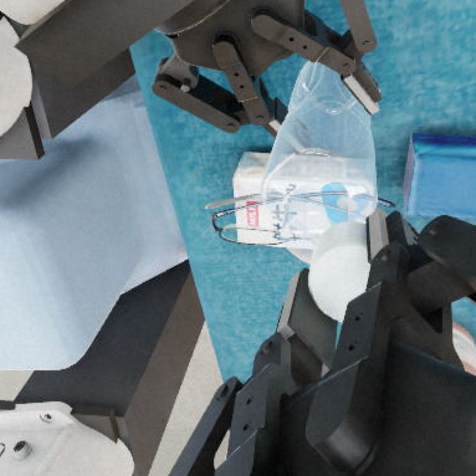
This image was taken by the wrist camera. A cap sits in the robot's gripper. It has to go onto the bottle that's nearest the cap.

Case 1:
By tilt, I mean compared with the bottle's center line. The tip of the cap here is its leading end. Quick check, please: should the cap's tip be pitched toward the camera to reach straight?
Yes
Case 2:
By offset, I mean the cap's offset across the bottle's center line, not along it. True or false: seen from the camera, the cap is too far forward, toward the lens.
False
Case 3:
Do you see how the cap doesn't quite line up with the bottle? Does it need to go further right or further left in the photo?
It needs to go further left.
